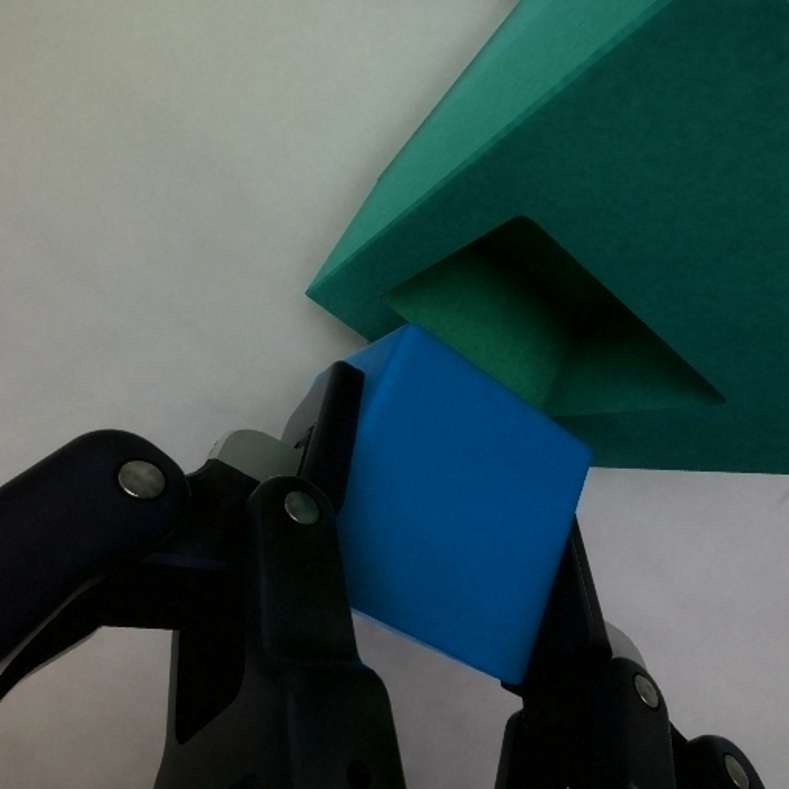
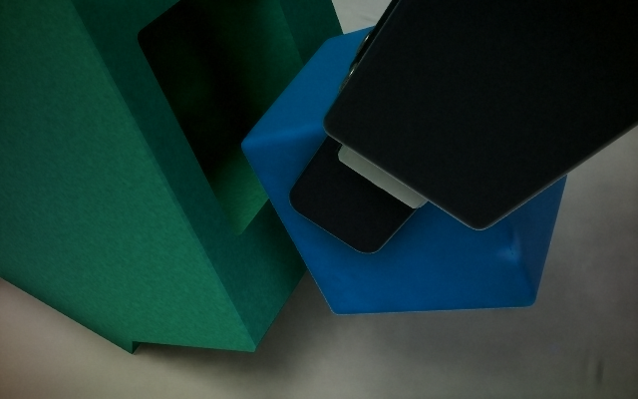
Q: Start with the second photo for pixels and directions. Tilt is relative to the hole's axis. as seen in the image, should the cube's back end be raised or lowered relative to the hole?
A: it should be lowered.

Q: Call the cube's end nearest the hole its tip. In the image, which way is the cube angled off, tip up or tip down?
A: Tip down

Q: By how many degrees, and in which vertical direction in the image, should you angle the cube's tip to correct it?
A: 5° up

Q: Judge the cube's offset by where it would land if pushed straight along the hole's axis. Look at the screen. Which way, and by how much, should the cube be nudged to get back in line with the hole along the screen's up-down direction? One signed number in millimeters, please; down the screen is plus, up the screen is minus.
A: -22.6 mm

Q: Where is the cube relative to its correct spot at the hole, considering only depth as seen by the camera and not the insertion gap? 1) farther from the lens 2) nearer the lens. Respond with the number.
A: 1
